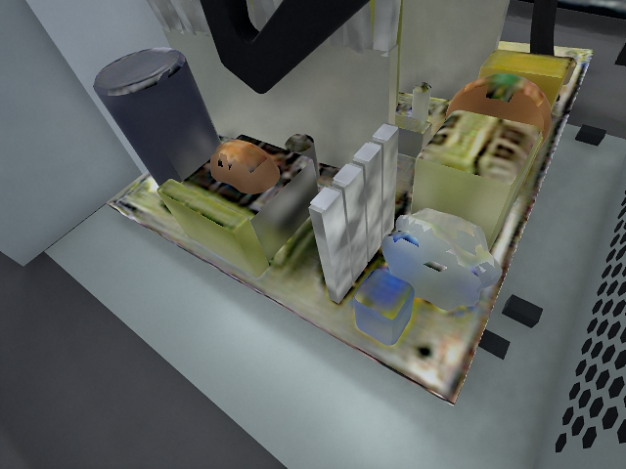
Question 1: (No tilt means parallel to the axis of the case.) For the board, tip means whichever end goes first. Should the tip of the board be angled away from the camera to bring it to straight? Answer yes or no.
yes

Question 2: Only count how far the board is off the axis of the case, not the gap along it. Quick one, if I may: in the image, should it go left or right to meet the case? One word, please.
left

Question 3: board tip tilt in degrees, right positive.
4

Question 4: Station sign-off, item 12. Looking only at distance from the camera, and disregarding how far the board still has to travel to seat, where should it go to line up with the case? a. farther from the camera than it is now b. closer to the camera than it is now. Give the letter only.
b

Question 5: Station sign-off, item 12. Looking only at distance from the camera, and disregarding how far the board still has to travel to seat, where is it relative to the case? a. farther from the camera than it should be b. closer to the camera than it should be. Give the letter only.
a

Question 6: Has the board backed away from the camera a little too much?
Yes

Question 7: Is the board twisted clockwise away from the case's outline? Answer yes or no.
No

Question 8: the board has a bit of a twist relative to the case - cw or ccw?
ccw

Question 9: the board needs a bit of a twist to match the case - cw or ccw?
cw
